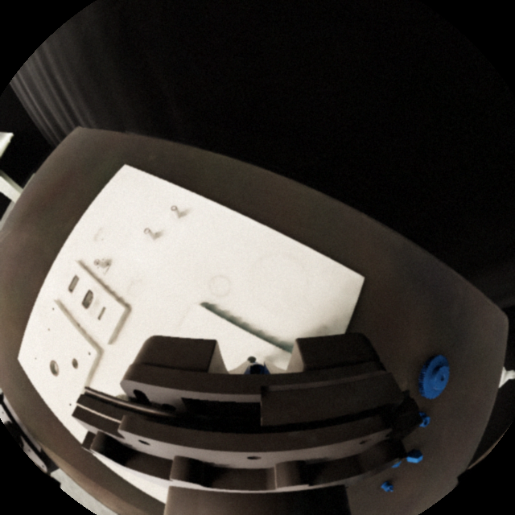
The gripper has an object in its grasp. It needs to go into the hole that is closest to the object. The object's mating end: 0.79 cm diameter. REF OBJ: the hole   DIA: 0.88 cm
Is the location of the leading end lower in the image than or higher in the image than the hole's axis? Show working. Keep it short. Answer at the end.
Leading end at (255,366), hole at (252,360)
Gap along the axis ≈ 11.2 mm
Pushed straight in, it lands at (255,364)
Its miss has a component of 3.2 px toward the bottom of the picture
Scale that way ≈ 1.04 px/mm
Offset = 3.2 / 1.04 = 3.1 mm
Final answer: lower
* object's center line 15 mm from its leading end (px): (256,368)
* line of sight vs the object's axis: 9°
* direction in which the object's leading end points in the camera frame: [-0.04, 0.35, 0.94]
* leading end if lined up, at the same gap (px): (252,362)
